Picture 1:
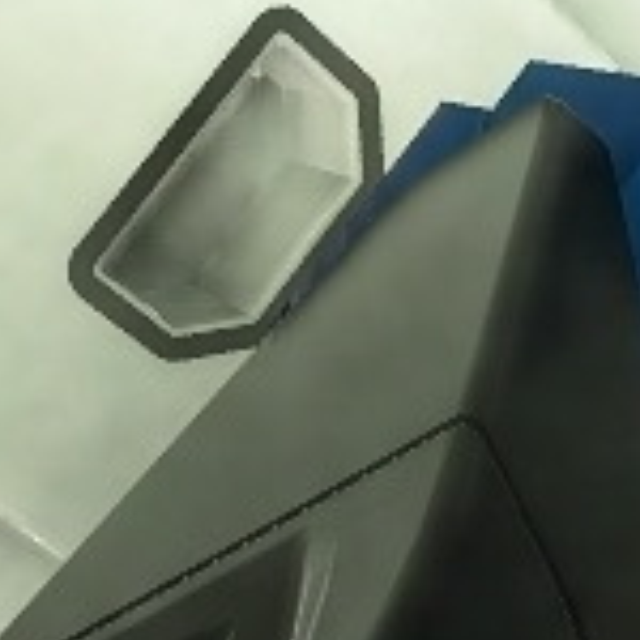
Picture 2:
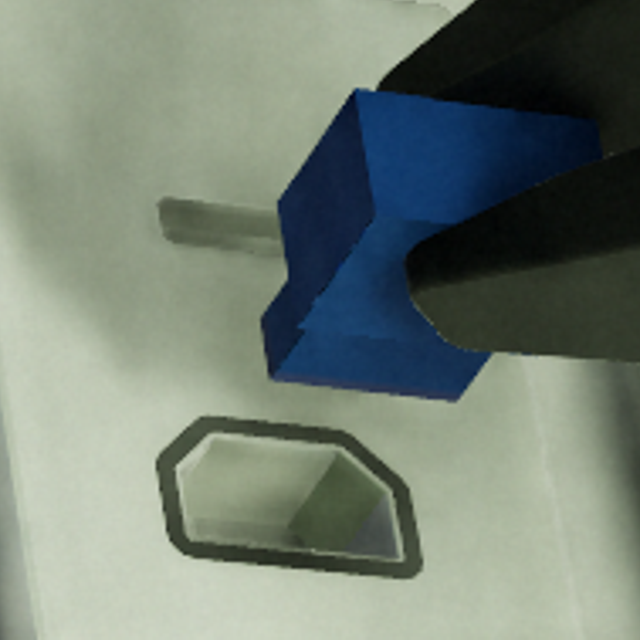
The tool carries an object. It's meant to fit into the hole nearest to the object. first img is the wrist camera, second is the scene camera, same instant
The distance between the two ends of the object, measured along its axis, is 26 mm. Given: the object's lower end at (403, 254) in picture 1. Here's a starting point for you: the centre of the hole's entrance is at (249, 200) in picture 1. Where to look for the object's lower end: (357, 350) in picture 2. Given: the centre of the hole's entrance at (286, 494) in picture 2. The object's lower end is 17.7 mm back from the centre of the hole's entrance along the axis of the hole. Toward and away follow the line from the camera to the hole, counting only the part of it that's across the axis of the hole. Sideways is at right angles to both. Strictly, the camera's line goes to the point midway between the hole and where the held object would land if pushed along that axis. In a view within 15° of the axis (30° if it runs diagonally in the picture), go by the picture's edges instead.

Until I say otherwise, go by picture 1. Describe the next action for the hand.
Move the object 2 mm towards the camera. Then guide it straight in.
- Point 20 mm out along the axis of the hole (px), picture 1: (384, 250)
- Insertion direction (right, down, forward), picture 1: [-0.49, -0.16, 0.86]
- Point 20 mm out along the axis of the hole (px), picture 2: (382, 359)
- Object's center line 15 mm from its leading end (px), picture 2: (431, 246)
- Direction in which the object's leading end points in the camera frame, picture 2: [-0.39, 0.58, 0.72]
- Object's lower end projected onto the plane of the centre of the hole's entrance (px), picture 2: (272, 470)
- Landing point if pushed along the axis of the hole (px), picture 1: (282, 210)
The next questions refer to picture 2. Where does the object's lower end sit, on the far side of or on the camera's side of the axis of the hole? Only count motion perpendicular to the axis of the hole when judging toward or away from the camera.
Far side
